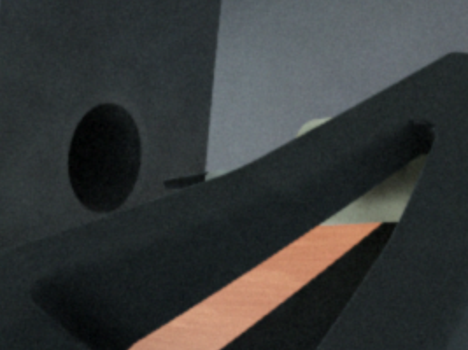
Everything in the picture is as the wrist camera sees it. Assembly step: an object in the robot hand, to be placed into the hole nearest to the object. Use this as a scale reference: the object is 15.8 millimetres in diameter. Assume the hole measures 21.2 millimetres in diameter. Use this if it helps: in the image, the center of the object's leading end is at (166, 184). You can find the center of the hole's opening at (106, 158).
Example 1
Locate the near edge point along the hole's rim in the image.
(68, 151)
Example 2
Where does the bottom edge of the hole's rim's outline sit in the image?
(99, 213)
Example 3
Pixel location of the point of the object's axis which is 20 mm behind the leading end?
(260, 177)
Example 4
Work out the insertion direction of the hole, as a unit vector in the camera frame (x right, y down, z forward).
[-0.90, -0.02, 0.43]
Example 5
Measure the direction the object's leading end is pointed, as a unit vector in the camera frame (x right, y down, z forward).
[-0.85, 0.17, 0.50]
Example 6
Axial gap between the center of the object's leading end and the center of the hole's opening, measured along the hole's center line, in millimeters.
17.5 mm
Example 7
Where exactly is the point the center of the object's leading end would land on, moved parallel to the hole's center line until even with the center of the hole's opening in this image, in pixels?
(91, 172)
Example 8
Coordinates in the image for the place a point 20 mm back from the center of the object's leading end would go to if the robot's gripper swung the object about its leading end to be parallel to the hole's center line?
(267, 198)
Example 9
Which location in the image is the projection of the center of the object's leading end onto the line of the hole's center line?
(180, 168)
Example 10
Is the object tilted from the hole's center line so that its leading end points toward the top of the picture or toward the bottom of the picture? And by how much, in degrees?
Down, 9°
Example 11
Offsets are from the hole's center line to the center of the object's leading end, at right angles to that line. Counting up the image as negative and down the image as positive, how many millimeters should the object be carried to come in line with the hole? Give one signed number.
-3.1 mm
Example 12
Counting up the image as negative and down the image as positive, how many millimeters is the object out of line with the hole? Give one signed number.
+3.1 mm
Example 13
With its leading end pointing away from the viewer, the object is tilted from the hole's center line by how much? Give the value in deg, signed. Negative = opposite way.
7
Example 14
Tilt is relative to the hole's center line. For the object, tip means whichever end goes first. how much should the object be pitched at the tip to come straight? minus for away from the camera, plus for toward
+7°
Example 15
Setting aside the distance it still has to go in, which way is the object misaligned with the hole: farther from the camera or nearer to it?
Nearer
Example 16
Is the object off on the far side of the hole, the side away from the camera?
No
